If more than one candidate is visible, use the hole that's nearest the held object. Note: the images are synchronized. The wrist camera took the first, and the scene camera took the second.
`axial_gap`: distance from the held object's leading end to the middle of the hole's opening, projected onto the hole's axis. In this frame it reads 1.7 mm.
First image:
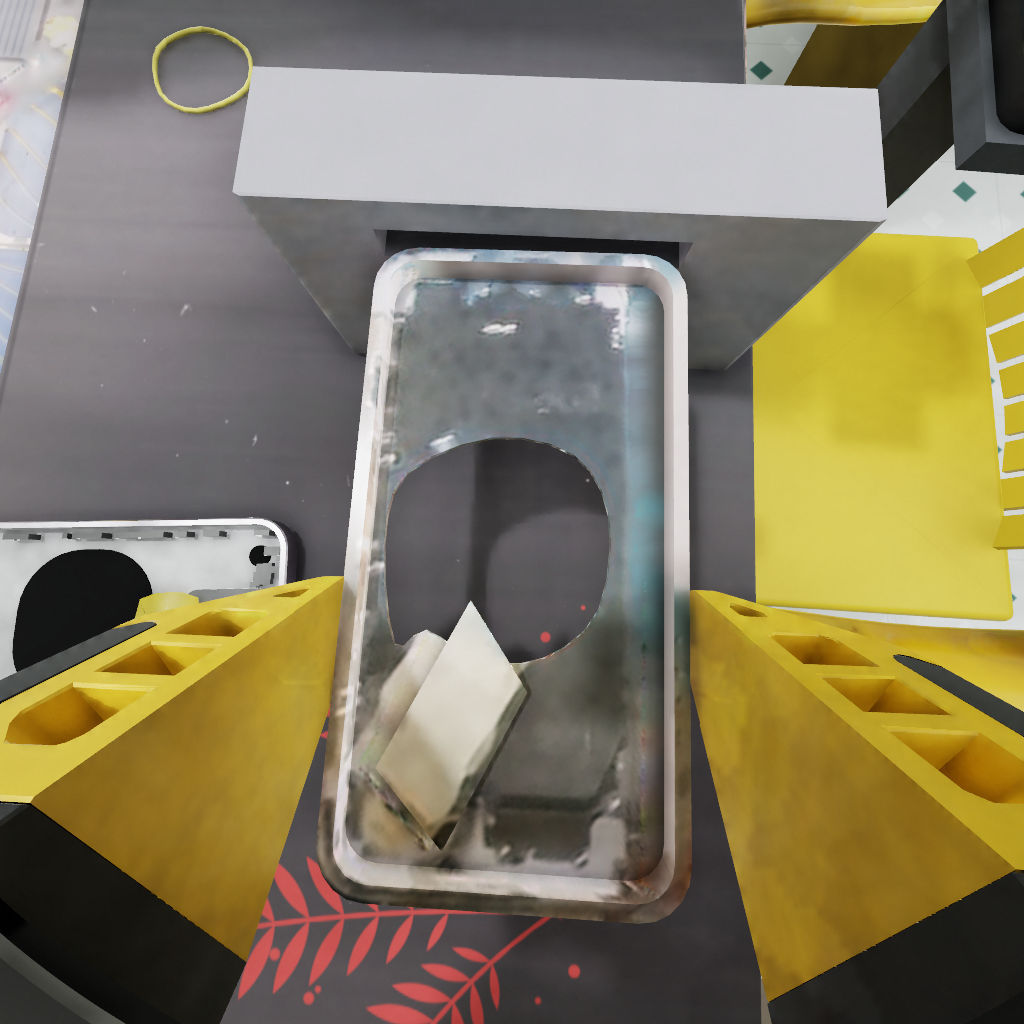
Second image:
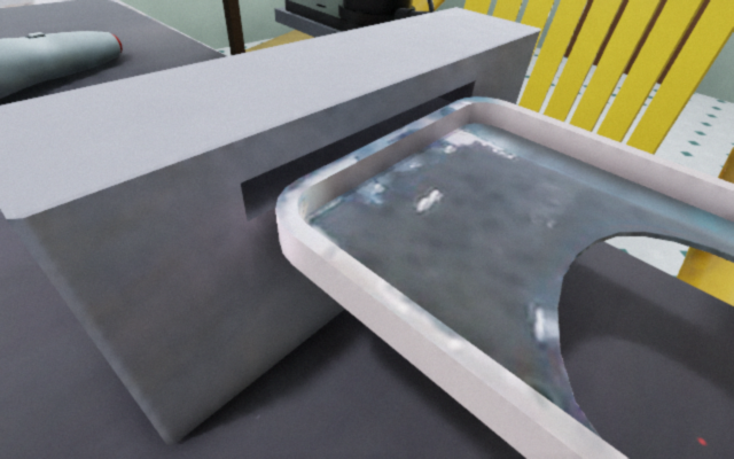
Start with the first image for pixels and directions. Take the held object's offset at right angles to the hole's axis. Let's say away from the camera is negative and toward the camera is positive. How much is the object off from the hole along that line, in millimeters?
-2 mm

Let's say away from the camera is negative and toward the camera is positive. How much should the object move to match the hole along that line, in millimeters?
+2 mm

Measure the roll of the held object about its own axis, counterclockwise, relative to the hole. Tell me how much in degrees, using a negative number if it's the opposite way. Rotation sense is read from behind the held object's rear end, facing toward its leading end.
0.7

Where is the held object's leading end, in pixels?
(530, 262)

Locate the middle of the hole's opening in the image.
(531, 249)

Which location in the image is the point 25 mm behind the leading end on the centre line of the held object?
(526, 350)

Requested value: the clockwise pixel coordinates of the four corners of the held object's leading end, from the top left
(399, 246), (664, 254), (654, 276), (408, 269)

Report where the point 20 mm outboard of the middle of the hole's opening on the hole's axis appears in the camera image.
(527, 320)

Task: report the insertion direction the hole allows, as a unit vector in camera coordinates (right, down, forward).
[0.05, -0.99, 0.13]

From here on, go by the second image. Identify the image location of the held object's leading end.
(389, 147)

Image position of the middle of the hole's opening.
(385, 135)

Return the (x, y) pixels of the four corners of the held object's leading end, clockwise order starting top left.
(276, 189), (466, 95), (460, 121), (279, 221)

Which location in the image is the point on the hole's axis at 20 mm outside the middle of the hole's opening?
(454, 169)

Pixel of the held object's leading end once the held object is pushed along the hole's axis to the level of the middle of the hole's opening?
(384, 144)

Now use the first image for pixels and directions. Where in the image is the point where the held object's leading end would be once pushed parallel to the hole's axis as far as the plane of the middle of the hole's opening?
(530, 256)

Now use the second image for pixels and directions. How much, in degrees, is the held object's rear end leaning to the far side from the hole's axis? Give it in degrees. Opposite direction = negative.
0.2
